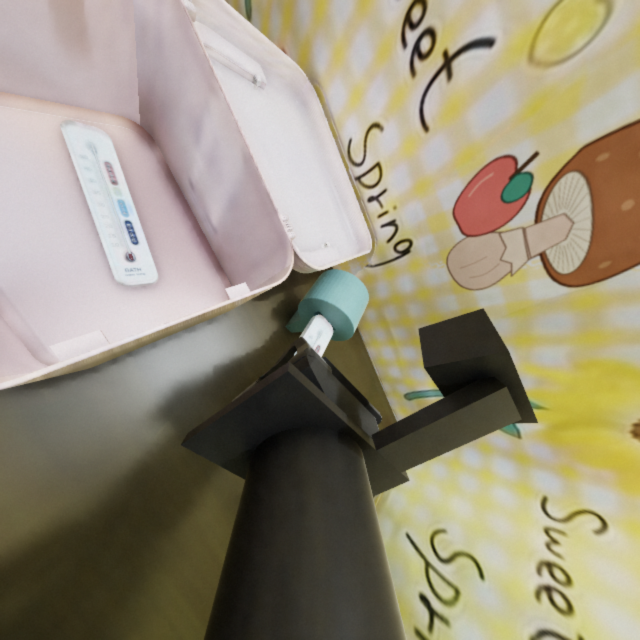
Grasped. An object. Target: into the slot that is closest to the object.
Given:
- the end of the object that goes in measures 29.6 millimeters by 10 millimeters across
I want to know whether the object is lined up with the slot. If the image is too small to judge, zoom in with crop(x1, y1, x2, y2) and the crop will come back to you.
crop(280, 280, 380, 380)
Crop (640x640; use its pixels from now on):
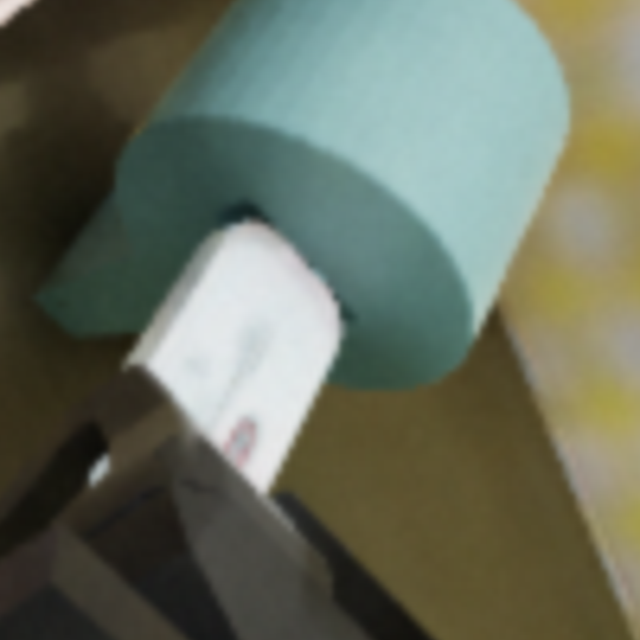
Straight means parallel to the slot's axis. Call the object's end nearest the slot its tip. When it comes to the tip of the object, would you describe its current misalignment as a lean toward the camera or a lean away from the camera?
Away
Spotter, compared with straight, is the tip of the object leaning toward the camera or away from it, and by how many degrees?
Away from the camera, 5°
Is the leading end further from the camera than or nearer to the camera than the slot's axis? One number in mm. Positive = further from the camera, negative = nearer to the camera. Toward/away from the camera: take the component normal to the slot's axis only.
-2
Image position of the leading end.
(286, 265)
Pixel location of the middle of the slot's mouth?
(284, 267)
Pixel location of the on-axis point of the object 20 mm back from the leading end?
(239, 348)
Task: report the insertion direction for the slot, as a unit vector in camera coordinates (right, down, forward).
[0.45, -0.72, 0.53]
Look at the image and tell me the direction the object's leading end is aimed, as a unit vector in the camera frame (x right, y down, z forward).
[0.40, -0.69, 0.60]
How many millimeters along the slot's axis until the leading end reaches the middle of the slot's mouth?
1 mm
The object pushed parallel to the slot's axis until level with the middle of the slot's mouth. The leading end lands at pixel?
(288, 262)
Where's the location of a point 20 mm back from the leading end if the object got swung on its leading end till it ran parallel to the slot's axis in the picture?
(234, 351)
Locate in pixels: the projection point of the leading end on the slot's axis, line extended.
(283, 270)
